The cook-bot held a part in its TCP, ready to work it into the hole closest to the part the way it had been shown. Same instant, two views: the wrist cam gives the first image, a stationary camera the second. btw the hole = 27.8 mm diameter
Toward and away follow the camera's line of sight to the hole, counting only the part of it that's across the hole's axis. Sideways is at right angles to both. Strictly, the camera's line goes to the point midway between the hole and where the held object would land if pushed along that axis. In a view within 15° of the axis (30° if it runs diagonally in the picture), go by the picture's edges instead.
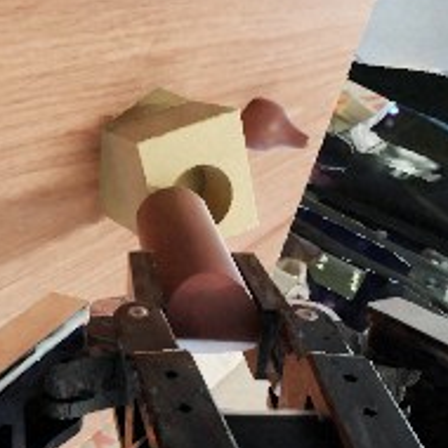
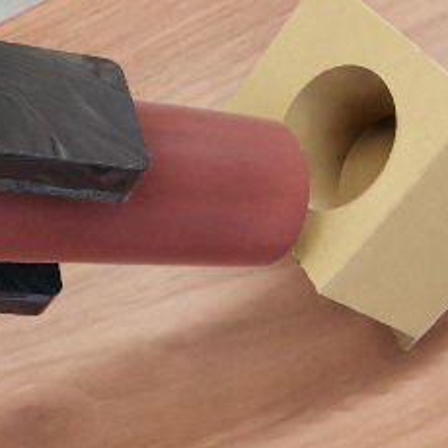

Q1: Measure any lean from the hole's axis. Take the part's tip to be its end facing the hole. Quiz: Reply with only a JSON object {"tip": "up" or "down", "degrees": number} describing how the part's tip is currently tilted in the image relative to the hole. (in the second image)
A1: {"tip": "up", "degrees": 17}
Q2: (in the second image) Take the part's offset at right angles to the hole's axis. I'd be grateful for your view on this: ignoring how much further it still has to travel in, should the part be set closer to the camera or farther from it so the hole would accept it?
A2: closer
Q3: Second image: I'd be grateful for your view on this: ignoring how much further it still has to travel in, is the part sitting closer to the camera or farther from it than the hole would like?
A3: farther
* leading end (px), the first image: [171, 219]
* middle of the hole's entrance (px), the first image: [200, 199]
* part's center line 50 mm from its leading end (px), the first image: [194, 288]
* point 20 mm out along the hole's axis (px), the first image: [226, 212]
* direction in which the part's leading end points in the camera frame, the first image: [0.00, -0.43, 0.90]
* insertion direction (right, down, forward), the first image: [-0.27, -0.30, 0.91]
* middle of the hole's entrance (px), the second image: [333, 135]
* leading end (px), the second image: [260, 192]
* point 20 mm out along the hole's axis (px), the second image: [268, 92]
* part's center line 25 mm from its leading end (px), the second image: [147, 183]
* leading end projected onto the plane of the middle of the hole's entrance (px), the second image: [282, 204]
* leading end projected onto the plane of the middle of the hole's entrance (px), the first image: [164, 214]
